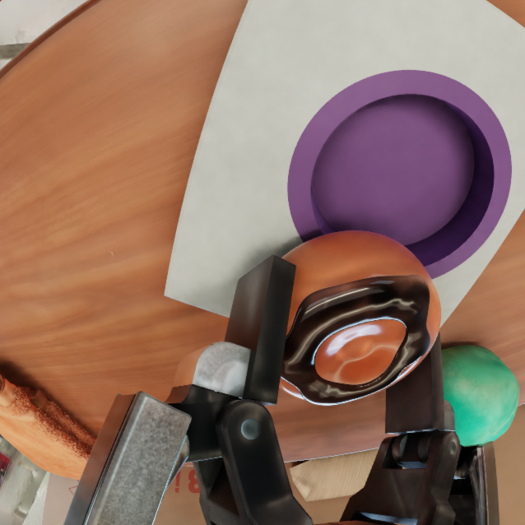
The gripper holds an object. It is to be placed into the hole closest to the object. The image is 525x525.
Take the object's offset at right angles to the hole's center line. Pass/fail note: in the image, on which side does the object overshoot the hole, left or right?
Left

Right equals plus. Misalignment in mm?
-32.8 mm

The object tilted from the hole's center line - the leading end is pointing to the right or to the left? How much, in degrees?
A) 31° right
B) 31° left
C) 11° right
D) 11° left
D

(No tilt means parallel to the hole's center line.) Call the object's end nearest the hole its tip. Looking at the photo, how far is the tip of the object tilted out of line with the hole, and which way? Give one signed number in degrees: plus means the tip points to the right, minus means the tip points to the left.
-11°

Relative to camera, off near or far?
Far

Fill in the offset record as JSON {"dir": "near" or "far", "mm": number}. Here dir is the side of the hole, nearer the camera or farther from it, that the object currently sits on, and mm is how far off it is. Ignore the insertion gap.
{"dir": "far", "mm": 28.9}

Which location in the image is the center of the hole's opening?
(408, 191)

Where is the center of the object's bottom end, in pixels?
(338, 301)

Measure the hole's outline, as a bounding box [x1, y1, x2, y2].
[311, 94, 494, 271]

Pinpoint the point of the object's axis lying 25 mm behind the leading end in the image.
(361, 354)

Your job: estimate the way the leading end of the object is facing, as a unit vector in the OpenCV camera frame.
[-0.23, -0.46, 0.86]

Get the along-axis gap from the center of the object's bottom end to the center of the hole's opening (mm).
7.6 mm

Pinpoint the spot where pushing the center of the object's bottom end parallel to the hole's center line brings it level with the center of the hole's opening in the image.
(336, 288)

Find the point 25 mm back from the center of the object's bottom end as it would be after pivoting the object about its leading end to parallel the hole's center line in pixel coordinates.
(344, 356)

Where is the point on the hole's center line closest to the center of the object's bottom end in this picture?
(414, 201)

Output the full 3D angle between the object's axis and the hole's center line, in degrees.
12°
